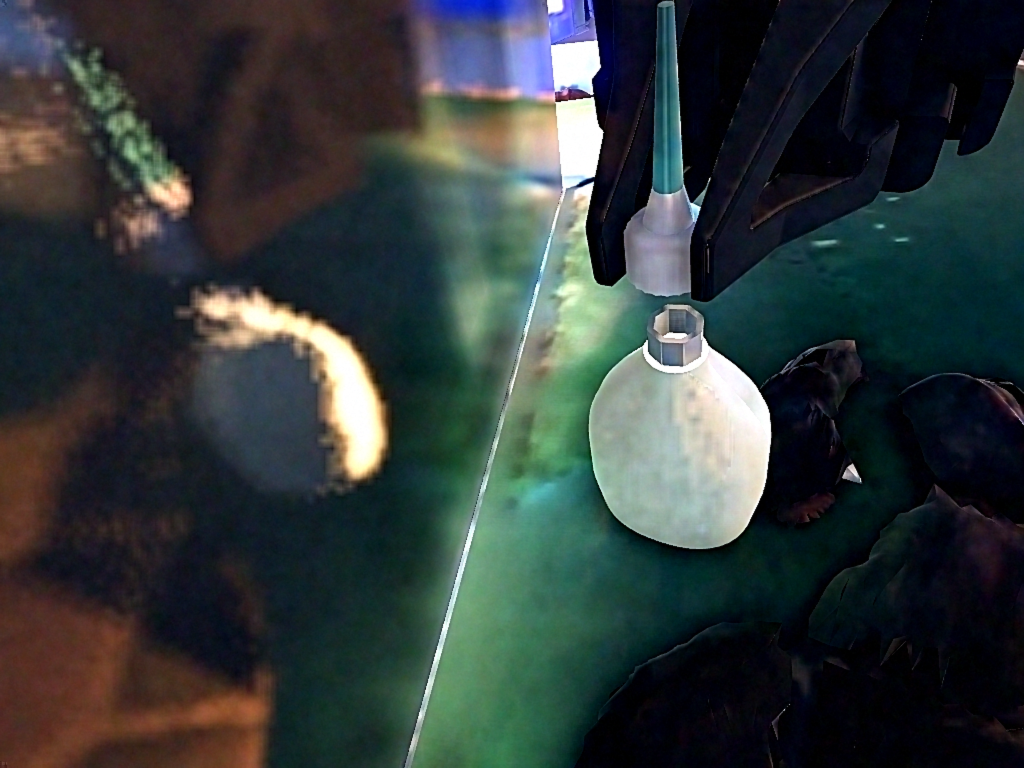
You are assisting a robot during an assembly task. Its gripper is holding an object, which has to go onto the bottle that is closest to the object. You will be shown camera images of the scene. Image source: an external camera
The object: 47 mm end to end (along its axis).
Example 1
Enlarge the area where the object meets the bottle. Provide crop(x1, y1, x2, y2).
crop(470, 20, 910, 460)
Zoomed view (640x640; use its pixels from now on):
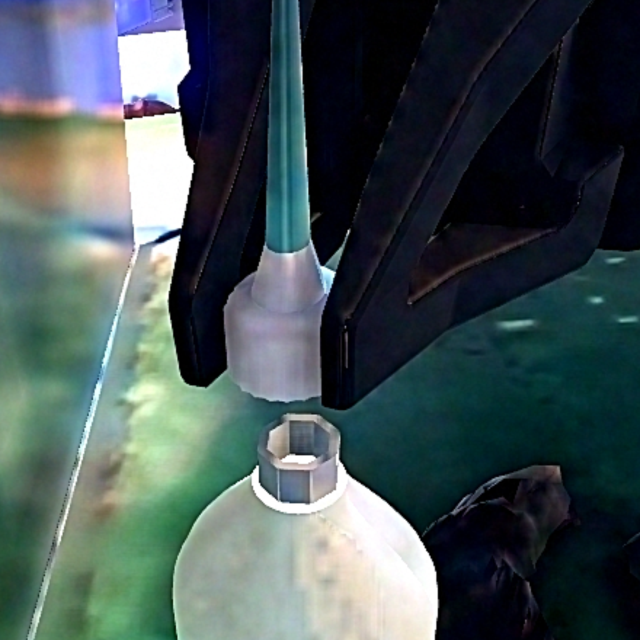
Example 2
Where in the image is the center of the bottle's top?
(298, 441)
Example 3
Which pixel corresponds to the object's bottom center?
(289, 362)
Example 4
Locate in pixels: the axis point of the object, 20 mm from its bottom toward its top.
(287, 229)
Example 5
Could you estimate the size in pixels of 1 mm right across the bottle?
6.9
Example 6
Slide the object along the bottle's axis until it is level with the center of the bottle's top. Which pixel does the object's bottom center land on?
(291, 453)
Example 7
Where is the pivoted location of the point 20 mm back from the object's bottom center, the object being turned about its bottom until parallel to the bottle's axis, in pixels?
(286, 229)
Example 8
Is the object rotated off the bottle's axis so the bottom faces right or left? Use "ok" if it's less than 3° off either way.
ok
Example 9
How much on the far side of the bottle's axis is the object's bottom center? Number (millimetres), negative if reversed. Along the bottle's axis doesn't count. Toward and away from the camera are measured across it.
-2.4
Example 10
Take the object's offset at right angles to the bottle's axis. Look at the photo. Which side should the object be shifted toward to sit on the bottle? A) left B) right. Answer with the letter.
B
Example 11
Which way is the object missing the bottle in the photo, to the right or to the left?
It's missing it to the left.
